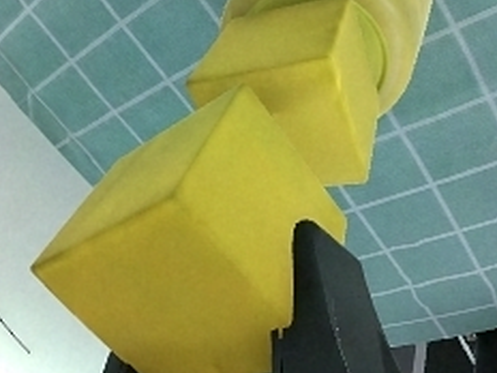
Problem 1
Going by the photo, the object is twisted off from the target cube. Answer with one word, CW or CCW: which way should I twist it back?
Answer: CW

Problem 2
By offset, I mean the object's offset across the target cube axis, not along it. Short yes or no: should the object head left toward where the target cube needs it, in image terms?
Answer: No

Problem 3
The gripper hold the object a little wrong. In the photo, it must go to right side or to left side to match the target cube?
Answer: Right side

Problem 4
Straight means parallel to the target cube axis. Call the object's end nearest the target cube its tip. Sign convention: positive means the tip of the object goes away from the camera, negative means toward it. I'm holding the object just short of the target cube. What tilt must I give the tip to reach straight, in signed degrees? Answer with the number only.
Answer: -9.5

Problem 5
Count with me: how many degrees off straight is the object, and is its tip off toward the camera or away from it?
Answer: 9.5 degrees, away from the camera.

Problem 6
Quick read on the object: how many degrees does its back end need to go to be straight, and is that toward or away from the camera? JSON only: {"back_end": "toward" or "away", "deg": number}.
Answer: {"back_end": "away", "deg": 9.5}

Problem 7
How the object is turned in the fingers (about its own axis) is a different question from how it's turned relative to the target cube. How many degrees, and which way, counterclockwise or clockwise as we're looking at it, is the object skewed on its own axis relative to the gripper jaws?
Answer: 2.3 degrees counterclockwise

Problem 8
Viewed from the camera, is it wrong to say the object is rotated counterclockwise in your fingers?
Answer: No
